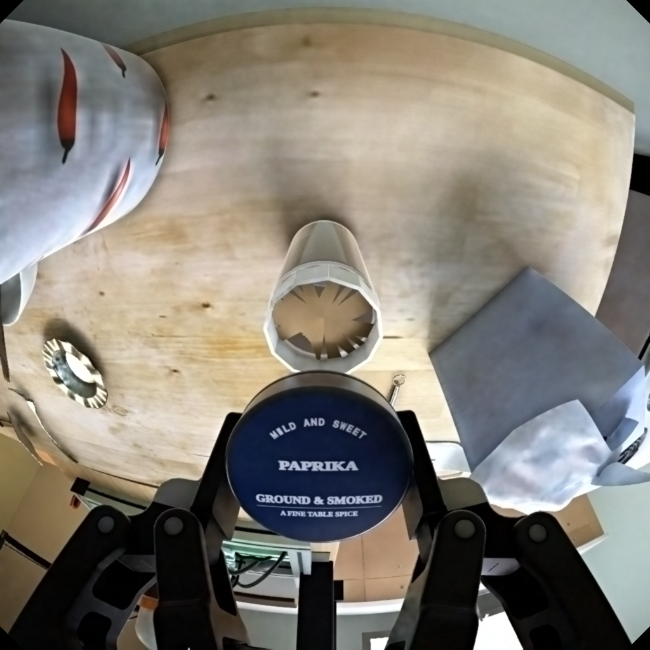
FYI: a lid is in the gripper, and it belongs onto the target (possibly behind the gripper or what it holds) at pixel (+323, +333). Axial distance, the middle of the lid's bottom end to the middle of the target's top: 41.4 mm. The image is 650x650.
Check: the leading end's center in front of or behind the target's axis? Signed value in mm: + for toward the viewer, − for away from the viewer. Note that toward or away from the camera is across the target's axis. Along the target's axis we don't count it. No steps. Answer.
-16.1
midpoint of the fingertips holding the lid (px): (320, 426)
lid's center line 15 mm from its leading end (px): (318, 476)

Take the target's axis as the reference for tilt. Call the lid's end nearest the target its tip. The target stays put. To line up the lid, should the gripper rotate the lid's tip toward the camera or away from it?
Rotate the tip 27° toward the camera.

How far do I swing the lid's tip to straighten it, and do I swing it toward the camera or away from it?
27°, toward the camera
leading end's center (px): (319, 450)
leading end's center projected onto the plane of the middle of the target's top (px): (322, 366)
